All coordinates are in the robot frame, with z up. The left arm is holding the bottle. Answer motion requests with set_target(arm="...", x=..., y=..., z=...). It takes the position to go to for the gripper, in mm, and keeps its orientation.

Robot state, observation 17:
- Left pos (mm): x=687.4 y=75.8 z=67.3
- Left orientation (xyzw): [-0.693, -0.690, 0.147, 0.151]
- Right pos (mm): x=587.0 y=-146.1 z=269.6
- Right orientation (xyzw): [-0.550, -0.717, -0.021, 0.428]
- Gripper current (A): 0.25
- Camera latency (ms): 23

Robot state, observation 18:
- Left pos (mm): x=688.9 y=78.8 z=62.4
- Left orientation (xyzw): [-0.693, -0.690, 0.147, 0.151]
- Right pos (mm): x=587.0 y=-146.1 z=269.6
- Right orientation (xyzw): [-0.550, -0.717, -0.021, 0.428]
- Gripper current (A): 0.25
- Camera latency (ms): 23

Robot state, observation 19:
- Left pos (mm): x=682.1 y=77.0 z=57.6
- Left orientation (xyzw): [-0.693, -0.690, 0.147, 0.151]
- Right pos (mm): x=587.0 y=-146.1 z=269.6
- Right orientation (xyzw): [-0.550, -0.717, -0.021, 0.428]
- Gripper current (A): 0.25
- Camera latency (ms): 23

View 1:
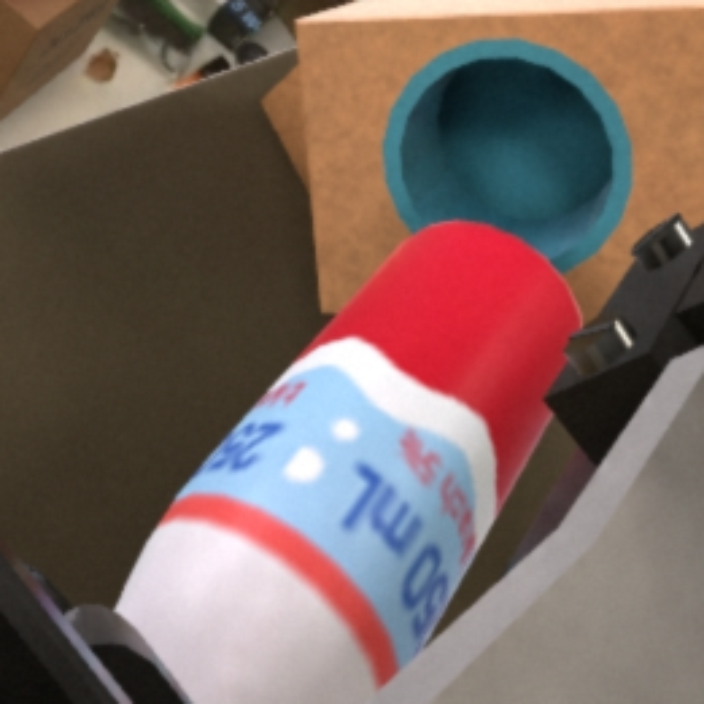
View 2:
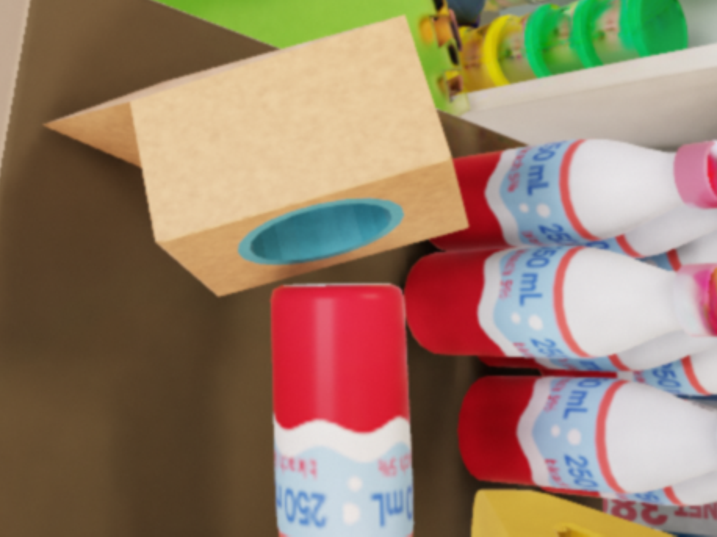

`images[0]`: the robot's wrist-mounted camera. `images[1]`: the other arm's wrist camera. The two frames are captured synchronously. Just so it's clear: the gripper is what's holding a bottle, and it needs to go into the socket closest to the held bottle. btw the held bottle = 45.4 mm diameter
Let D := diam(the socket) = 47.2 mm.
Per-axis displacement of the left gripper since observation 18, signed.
x=-6.8 y=-1.8 z=-4.8

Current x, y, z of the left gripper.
x=682.1 y=77.0 z=57.6

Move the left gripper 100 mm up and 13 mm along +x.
set_target(arm="left", x=695.1, y=77.0, z=157.6)
